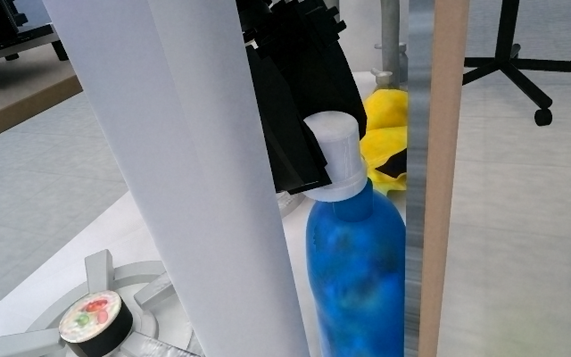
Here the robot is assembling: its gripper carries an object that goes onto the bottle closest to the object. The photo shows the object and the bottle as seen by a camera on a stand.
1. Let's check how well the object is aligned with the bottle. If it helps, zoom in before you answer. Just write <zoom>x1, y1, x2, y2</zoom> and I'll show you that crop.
<zoom>270, 90, 390, 210</zoom>
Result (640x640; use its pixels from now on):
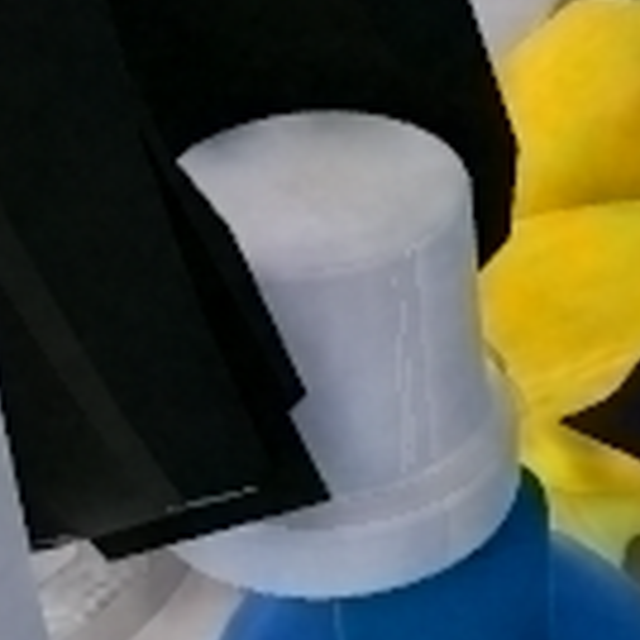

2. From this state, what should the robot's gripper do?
Swing the object's top 3° farther from the camera, pivoting on its leading end. Move the object 7.0 mm right. Then slide it straight on.
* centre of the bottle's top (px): (434, 501)
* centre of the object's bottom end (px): (330, 481)
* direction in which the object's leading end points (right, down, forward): [0.14, 0.80, 0.59]
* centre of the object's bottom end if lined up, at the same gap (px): (430, 461)
